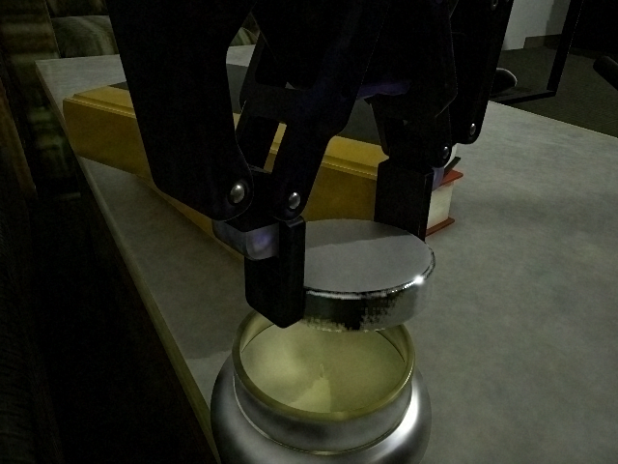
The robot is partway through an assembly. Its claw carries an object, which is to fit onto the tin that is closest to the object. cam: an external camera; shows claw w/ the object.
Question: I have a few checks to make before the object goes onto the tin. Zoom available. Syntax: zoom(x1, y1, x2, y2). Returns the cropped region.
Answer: zoom(160, 110, 510, 460)
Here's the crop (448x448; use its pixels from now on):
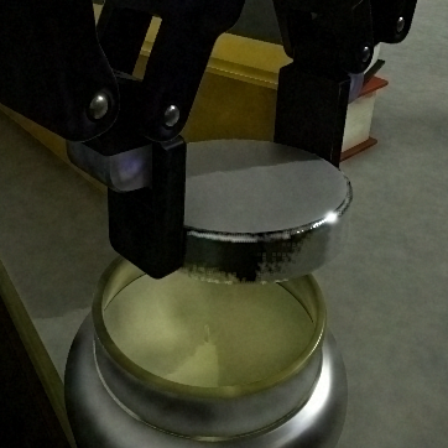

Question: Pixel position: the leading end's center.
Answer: (236, 220)

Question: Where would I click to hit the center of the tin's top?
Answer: (209, 295)

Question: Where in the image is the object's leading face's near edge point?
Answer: (234, 284)

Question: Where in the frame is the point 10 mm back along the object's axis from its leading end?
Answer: (237, 190)

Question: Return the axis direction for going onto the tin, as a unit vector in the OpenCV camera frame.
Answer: [-0.02, 0.86, 0.51]

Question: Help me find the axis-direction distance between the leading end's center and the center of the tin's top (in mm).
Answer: 5.6

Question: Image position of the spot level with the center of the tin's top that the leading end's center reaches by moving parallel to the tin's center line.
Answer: (235, 235)

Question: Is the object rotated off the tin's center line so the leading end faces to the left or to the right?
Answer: Right

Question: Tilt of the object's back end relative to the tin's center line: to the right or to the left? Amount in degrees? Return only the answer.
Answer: 2° left

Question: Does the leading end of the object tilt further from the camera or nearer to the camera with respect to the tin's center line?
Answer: Nearer

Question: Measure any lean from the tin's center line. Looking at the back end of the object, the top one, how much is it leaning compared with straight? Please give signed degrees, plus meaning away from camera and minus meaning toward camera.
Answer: +7°

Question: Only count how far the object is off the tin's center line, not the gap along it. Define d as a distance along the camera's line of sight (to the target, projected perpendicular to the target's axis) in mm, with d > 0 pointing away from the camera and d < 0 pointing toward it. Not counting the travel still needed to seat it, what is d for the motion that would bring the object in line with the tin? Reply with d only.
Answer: -25.8

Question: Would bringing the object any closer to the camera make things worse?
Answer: No
